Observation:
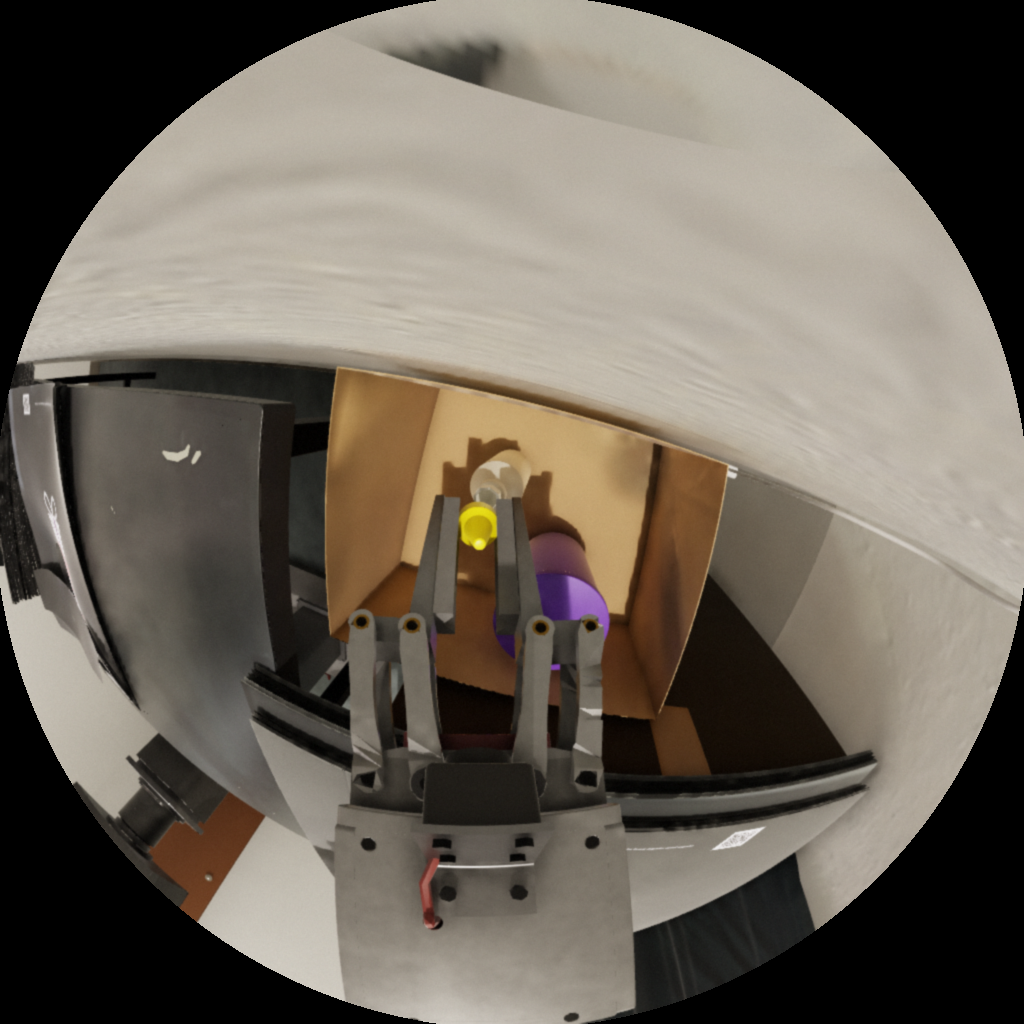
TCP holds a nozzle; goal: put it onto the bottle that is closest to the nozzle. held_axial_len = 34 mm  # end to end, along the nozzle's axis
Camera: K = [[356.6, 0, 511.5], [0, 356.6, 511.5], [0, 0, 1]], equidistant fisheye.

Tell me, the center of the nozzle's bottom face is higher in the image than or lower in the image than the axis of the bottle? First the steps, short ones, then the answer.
Leading end at [477, 520], bottle at [486, 500]
Gap along the axis ≈ 26.5 mm
Pushed straight on, it lands at [487, 507]
Its miss has a component of 7.1 px down in the image
Scale that way ≈ 1.72 px/mm
Offset = 7.1 / 1.72 = 4.1 mm
Final answer: lower
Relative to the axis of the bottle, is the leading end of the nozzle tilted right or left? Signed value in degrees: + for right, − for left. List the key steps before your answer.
Leading end at [477, 520]
30 mm back along its center line: [479, 541]
If it were straight, that would be at [462, 541]
The difference has a component of 16.1 px right
At about 2.35 px/mm, that's 16.1 / 2.35 = 6.9 mm
Its rear end leans asin(6.9 / 30) = 13° that way, so its leading end points left
Final answer: -13
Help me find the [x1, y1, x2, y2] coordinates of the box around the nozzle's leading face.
[457, 501, 497, 539]
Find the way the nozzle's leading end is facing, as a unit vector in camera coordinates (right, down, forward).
[-0.11, -0.26, 0.96]
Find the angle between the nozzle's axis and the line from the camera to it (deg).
16
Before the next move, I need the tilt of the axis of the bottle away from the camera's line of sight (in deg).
17
